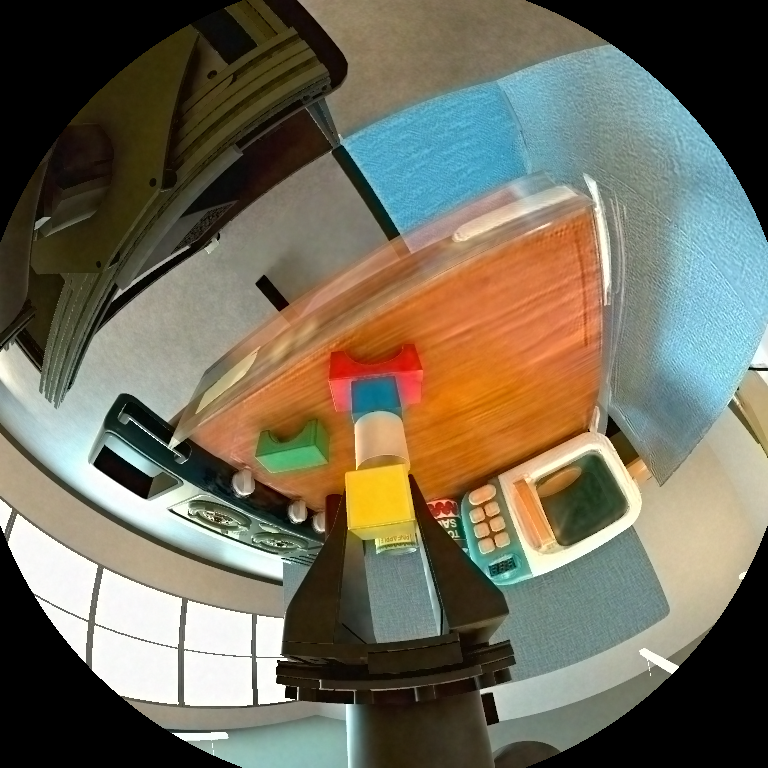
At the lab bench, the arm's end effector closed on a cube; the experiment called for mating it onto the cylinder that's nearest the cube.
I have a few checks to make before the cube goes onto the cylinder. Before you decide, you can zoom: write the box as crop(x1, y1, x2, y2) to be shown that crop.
crop(300, 420, 450, 570)
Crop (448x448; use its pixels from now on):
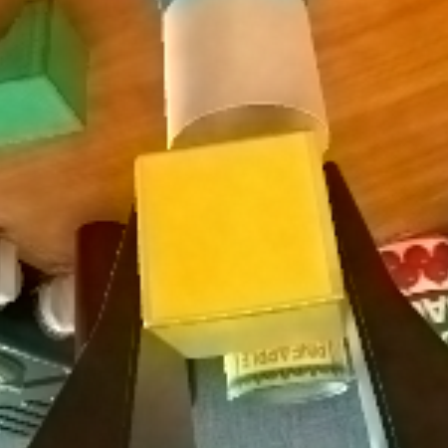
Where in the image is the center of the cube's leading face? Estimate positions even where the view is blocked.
(238, 174)
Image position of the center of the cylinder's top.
(249, 149)
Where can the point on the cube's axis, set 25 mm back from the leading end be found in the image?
(255, 315)
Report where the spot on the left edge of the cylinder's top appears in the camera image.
(168, 157)
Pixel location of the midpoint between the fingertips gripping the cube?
(247, 198)
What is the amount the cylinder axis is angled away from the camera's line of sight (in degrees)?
59 deg
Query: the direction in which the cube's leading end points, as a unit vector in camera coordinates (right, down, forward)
[-0.12, -0.74, 0.66]
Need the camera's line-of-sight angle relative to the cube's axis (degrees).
68 deg
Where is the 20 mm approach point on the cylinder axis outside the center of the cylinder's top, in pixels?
(261, 251)
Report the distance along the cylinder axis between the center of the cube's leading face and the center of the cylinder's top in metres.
0.006 m
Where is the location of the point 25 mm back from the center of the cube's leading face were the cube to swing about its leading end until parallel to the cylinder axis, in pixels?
(252, 310)
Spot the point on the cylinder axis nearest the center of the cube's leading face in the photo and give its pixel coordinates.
(253, 180)
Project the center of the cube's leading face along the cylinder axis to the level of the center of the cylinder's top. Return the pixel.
(235, 143)
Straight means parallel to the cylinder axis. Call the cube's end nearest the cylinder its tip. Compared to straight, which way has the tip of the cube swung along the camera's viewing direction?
Toward the camera
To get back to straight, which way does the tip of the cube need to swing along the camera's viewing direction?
Away from the camera
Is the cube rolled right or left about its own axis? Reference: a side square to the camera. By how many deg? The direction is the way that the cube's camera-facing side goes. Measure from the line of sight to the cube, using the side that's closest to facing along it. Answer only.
left, 6 deg
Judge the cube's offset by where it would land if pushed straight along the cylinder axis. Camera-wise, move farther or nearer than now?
Farther
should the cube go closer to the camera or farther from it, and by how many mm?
farther from the camera, 3 mm
